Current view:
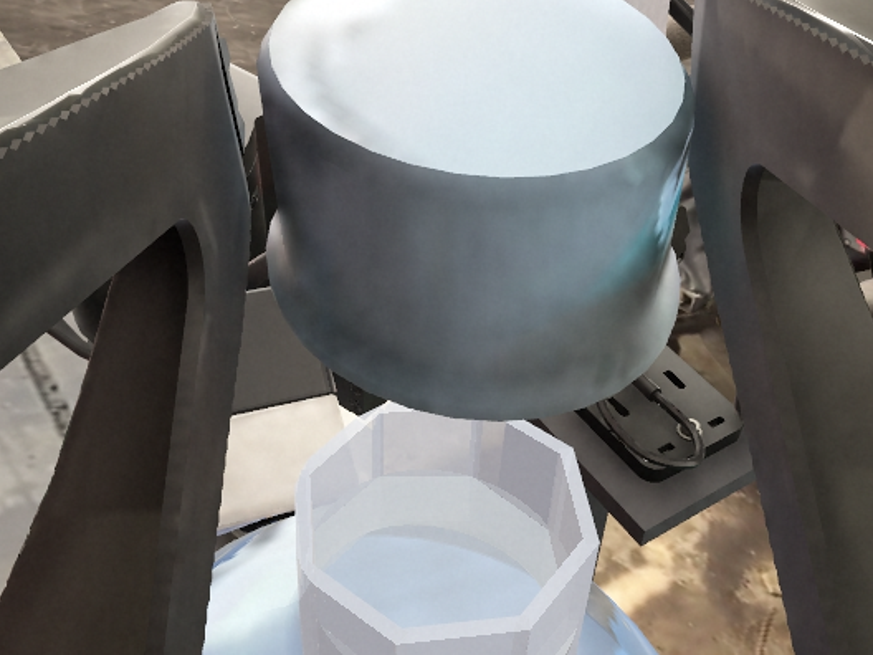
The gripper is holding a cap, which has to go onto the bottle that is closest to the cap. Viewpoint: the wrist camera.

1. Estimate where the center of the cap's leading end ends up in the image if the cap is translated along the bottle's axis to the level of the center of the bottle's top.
(459,442)
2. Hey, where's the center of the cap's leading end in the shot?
(474,264)
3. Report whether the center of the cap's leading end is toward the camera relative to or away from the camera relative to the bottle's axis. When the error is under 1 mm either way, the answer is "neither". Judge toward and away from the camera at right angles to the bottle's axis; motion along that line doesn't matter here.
Away
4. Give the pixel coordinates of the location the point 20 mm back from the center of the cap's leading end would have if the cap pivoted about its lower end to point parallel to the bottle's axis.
(492,48)
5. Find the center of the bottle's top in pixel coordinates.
(447,505)
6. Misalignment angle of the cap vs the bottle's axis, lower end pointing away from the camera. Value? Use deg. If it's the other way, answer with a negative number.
5
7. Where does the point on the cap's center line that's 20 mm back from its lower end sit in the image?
(495,60)
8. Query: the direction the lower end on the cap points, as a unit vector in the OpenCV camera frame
[-0.09, 0.73, 0.68]
